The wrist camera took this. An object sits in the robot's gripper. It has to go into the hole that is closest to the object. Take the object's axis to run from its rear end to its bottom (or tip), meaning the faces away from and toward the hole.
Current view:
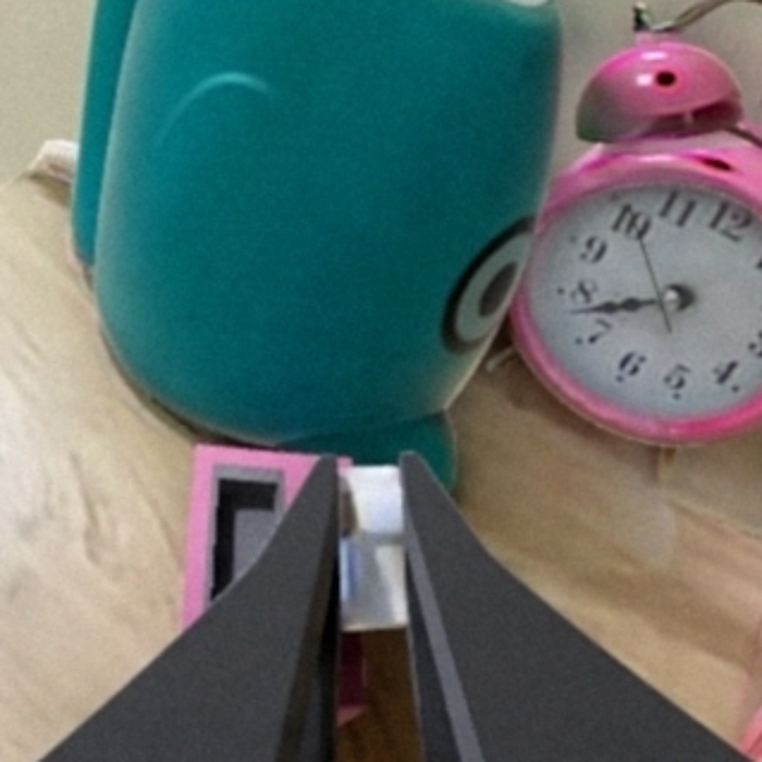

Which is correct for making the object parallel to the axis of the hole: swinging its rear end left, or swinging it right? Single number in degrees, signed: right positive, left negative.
1
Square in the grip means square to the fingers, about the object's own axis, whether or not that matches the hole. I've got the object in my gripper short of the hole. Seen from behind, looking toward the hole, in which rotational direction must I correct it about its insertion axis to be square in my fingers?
Clockwise
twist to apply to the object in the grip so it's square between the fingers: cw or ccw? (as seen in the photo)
cw
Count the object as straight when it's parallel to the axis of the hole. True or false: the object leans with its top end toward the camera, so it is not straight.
True
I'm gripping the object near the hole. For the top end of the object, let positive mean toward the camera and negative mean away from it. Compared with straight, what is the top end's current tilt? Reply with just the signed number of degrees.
12
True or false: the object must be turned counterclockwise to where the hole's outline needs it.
False
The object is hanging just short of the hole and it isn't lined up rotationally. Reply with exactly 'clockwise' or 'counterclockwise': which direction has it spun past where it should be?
counterclockwise
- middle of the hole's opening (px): (246, 546)
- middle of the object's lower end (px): (367, 553)
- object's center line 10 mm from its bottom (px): (376, 540)
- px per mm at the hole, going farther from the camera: 5.1
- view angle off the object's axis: 14°
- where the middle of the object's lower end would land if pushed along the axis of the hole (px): (355, 571)
